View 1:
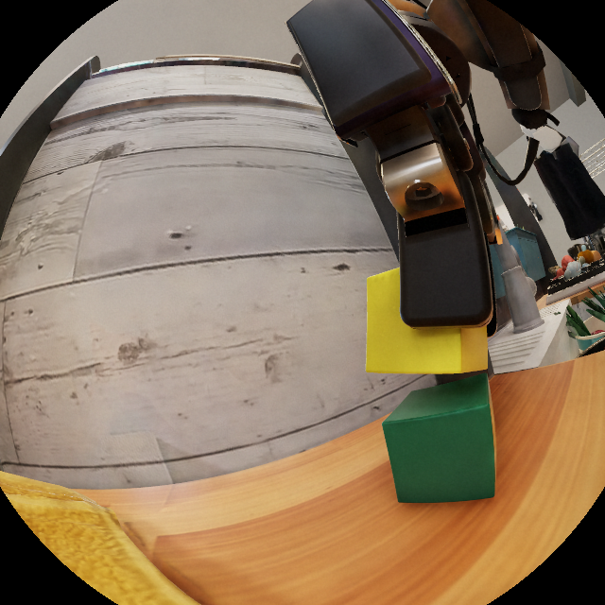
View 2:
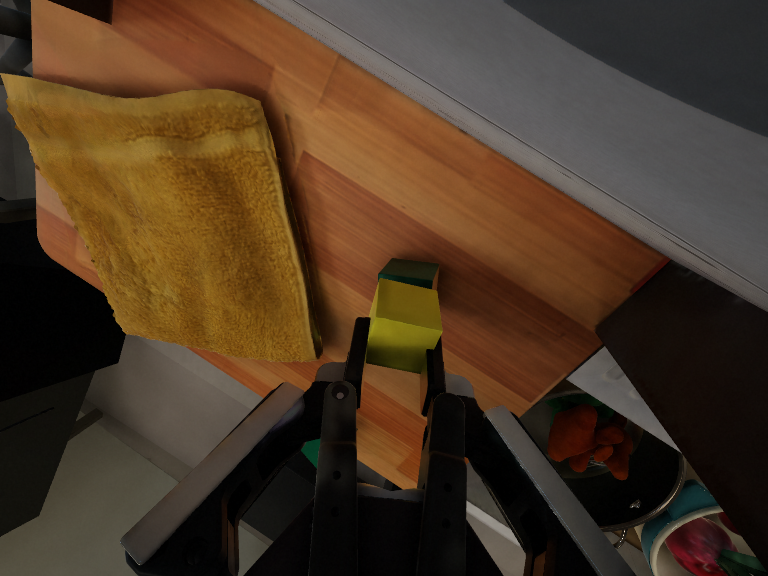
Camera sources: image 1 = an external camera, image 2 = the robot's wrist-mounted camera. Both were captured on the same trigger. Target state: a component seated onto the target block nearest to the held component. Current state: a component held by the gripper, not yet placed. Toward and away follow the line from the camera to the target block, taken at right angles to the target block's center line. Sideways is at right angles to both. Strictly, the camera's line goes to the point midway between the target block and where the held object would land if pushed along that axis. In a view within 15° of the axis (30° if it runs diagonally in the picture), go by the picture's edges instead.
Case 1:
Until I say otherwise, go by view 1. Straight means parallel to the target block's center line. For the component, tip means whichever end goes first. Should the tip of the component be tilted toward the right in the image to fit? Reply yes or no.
yes

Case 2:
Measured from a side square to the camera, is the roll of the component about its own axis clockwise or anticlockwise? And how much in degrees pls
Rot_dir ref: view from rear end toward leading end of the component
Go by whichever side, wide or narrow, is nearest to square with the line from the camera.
Clockwise, 26 degrees

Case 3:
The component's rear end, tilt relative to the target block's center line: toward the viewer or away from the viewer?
Away

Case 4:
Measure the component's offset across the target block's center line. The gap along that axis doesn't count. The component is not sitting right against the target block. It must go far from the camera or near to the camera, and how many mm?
Near to the camera, by 1.0 mm.

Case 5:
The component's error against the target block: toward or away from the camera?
Away

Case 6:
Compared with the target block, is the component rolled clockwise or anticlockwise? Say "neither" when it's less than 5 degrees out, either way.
Clockwise

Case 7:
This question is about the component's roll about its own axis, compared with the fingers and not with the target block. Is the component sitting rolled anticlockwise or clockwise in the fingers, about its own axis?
Clockwise

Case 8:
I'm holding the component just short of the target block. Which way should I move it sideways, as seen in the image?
Right.

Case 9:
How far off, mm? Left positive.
1.4 mm

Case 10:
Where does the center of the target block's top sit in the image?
(441, 396)

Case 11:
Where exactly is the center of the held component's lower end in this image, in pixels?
(431, 372)

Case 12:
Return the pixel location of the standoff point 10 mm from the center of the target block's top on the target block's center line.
(434, 364)

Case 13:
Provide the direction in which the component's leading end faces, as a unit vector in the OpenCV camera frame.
[-0.06, 0.97, -0.25]

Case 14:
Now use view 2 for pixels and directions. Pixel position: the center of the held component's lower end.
(401, 306)

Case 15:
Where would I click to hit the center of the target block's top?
(403, 302)

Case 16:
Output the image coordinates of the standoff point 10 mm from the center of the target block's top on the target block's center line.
(398, 310)

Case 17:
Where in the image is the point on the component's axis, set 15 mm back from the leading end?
(400, 326)

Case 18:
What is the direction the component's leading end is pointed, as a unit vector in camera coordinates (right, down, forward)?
[0.05, -0.58, 0.81]

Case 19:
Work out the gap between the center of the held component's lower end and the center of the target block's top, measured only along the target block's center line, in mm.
7.9 mm

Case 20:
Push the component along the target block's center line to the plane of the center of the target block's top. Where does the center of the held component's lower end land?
(404, 300)

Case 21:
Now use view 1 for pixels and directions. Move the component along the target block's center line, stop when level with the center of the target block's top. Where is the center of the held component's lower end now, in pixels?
(437, 396)

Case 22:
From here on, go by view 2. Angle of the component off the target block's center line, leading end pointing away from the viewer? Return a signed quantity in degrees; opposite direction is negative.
-7

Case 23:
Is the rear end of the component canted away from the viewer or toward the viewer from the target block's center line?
Away

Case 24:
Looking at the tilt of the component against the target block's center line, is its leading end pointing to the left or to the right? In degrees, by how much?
Left, 17 degrees
